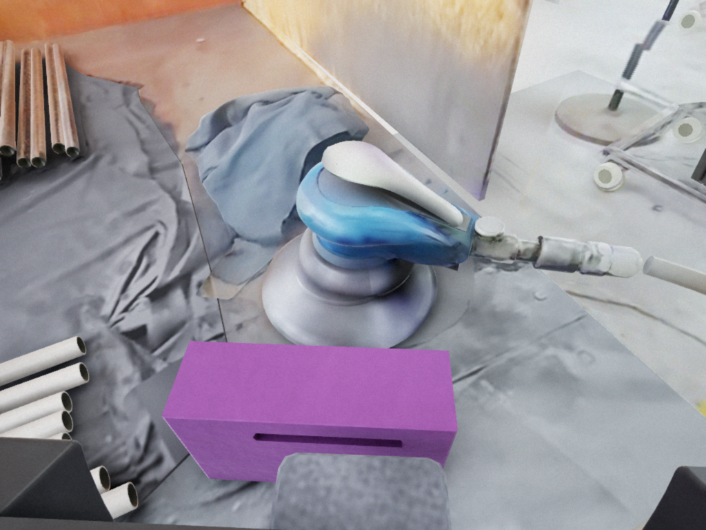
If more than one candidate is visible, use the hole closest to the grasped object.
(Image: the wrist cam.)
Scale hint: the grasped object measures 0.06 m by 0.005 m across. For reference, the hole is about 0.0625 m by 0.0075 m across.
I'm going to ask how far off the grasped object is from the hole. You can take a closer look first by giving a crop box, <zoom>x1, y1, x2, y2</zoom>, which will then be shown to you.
<zoom>200, 160, 570, 530</zoom>
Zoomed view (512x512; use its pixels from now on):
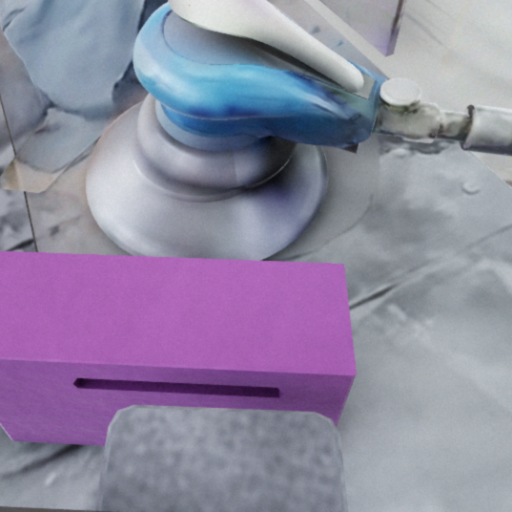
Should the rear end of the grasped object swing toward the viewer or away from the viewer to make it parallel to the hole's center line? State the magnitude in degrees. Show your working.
Leading end at x=224, y=408
20 mm back along its center line: x=221, y=492
If it were straight, that would be at x=220, y=492
The difference has a component of 0.6 px toward the viewer
At about 1.16 px/mm, that's 0.6 / 1.16 = 0.5 mm
Its rear end leans asin(0.5 / 20) = 1° that way, so its leading end points away from the viewer
So: 1° away
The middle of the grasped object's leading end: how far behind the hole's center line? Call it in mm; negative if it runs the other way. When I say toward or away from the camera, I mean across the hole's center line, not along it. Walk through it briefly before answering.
Leading end at x=224, y=408, hole at x=177, y=388
Gap along the axis ≈ 10.2 mm
Pushed straight in, it lands at x=225, y=370
Its miss has a component of 21.0 px toward the viewer
Scale that way ≈ 1.44 px/mm
Offset = 21.0 / 1.44 = 14.6 mm
So: -14.6
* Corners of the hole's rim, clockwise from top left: x=70, y=377, x=283, y=387, x=281, y=398, x=74, y=388
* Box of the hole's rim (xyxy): [70, 377, 283, 398]
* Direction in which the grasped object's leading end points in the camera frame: [0.04, -0.70, 0.71]
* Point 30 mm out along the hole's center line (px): x=166, y=503
